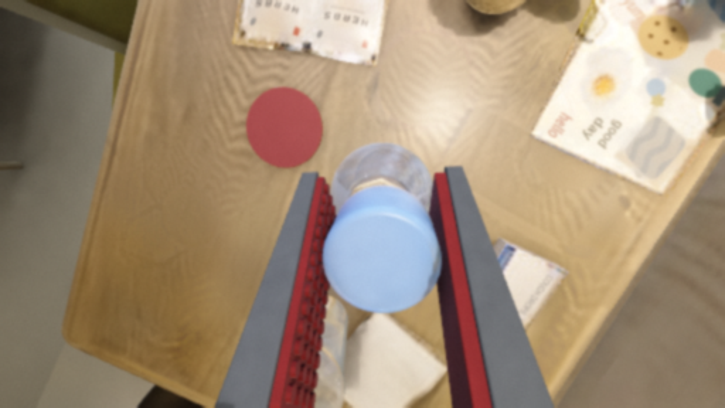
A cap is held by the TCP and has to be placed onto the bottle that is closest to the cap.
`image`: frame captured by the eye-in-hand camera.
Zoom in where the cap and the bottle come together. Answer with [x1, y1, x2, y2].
[300, 140, 480, 320]
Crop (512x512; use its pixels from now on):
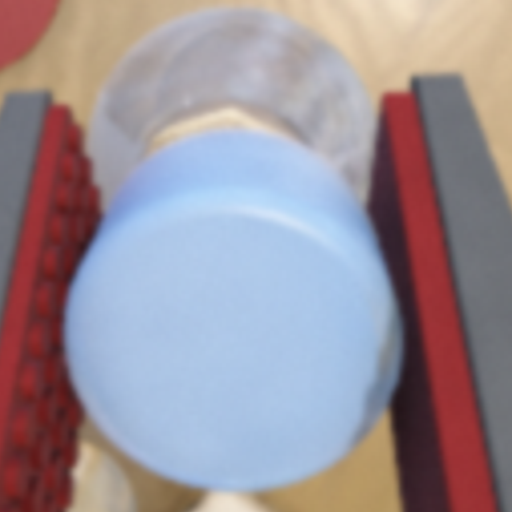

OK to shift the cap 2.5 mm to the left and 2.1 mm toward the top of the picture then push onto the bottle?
Not yet. Tilt the cap's back end 7.6° toward the top of the picture, pivoting on its leading end. Then make that move, and slide it straight on.

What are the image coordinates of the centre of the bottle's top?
(219, 217)

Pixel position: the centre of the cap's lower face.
(235, 259)

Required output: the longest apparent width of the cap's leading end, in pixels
275 px

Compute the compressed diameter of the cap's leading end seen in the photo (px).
253 px

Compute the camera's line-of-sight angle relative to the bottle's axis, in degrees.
12.2°

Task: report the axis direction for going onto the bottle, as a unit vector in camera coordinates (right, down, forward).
[0.09, -0.16, 0.98]

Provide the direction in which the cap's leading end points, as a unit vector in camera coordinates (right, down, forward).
[0.10, -0.29, 0.95]

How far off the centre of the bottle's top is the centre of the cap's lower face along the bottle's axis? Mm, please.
Can't tell exactly from nearly end-on: roughly 8 to 19 mm. A look from the side would settle it.

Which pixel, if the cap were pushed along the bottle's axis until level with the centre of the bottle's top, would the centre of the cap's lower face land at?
(237, 233)

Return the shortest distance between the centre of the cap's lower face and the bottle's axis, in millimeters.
3.3 mm
